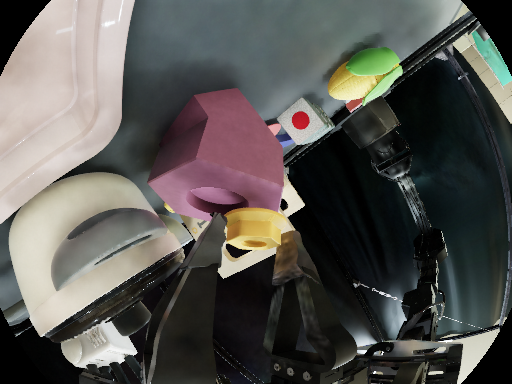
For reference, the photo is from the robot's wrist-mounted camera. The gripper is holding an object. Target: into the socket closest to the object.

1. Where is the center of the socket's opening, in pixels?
(217, 203)
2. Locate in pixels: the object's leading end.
(254, 221)
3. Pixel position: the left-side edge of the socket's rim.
(185, 199)
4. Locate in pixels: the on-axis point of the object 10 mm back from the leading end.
(253, 238)
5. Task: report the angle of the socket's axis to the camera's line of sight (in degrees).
66 deg
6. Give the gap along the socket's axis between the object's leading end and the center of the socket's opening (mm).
8.7 mm
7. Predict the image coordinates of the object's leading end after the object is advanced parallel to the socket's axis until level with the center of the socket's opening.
(255, 206)
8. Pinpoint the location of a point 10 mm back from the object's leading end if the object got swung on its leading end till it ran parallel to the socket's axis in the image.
(253, 239)
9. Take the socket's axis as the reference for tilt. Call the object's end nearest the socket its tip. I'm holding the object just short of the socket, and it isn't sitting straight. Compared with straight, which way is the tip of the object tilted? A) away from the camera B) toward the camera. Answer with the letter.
A
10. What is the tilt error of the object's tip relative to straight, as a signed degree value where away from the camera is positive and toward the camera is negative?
+3°
